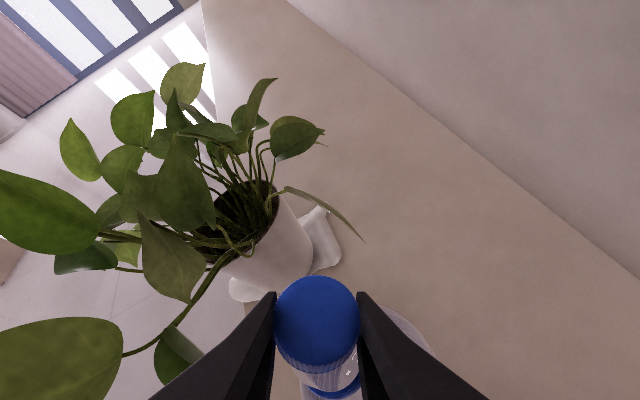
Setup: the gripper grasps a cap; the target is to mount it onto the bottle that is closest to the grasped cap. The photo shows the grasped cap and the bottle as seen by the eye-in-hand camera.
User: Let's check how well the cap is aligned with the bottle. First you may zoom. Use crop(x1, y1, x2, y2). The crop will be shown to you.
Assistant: crop(220, 210, 410, 400)
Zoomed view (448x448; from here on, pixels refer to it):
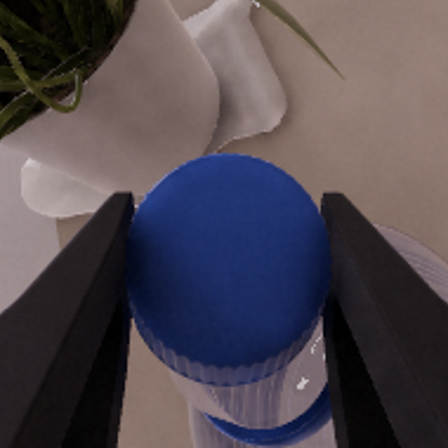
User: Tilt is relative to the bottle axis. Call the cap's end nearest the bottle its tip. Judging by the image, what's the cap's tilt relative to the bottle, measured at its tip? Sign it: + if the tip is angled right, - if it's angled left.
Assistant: -26°
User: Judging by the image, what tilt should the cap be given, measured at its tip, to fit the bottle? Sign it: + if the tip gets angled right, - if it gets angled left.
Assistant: 26°
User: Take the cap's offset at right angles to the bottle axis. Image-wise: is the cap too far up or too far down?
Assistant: Too far up
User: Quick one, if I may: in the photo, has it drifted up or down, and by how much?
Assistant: Up, 4.5 mm
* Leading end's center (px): (226, 274)
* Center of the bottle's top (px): (235, 322)
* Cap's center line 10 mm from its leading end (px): (228, 254)
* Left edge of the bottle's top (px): (162, 331)
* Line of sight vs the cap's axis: 15 deg
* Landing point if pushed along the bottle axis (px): (249, 290)
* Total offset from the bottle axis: 5.1 mm
